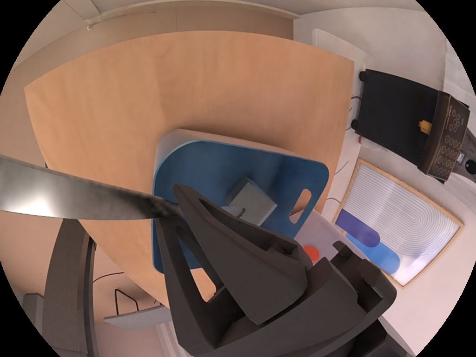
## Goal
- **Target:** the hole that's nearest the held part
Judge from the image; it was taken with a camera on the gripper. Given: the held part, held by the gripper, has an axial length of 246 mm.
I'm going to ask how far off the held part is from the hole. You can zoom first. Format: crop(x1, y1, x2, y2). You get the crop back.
crop(220, 170, 320, 270)
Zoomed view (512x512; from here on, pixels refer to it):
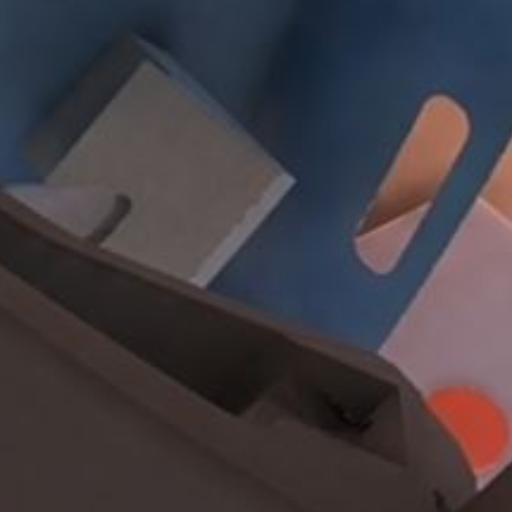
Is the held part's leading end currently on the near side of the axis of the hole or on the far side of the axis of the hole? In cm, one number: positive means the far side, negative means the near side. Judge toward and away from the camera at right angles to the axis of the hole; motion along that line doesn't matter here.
-0.82
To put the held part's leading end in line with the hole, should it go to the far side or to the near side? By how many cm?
Far side, 0.82 cm
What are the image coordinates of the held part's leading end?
[99, 214]
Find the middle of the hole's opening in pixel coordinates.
[107, 220]
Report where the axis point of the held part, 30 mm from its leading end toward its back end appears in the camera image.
[50, 213]
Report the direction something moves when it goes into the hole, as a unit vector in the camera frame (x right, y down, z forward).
[0.30, 0.20, 0.93]
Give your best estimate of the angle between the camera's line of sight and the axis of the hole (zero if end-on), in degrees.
17°
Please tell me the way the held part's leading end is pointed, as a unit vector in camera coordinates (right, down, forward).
[0.32, 0.19, 0.93]
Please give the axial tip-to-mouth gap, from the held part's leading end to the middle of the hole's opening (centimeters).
3.39 cm
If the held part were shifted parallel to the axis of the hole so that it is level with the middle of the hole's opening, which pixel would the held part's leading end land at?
[138, 216]
